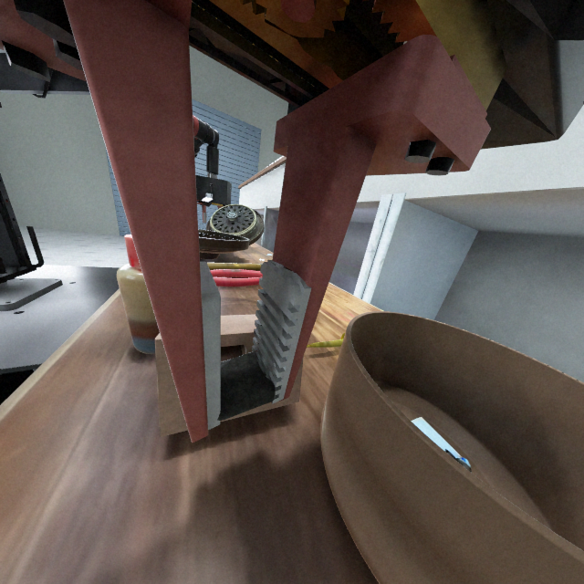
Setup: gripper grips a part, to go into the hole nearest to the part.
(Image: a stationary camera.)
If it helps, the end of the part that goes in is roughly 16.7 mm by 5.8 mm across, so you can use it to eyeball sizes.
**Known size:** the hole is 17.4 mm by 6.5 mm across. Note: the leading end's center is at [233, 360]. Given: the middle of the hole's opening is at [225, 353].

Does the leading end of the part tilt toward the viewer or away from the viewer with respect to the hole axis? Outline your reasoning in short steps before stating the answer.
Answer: If it were straight, the part would be seen about 31° from end-on
It's seen about 37° from end-on
Its rear end leans 37 - 31 = 6° away from the viewer, so its leading end points toward the viewer
=> toward
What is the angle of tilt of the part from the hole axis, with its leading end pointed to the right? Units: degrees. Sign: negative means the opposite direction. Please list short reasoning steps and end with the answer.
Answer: Leading end at [233, 360]
20 mm back along its center line: [246, 403]
If it were straight, that would be at [239, 400]
The difference has a component of 7.6 px to the right
At about 3.9 px/mm, that's 7.6 / 3.9 = 1.9 mm
Its rear end leans asin(1.9 / 20) = 5° that way, so its leading end points to the left
=> -5
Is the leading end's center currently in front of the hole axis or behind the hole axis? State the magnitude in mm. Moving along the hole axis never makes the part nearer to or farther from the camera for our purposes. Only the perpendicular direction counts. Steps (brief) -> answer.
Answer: Leading end at [233, 360], hole at [225, 353]
Gap along the axis ≈ 10.8 mm
Pushed straight in, it lands at [232, 347]
Its miss has a component of 4.7 px toward the viewer
Scale that way ≈ 2.12 px/mm
Offset = 4.7 / 2.12 = 2.2 mm
=> in front, 2.2 mm
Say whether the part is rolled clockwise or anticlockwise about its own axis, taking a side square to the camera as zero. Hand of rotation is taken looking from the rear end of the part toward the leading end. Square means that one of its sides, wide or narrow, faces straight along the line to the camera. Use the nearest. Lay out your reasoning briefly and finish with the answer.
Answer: Across its leading end, its midline runs from [211, 366] to [254, 355]
Square to the camera, that would run from [211, 369] to [253, 352]
So it's rolled about 11° clockwise
=> clockwise
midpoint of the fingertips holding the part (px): [239, 387]
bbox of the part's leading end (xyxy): [211, 350, 254, 371]
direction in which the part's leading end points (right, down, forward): [-0.46, -0.26, 0.85]
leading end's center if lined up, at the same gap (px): [226, 367]
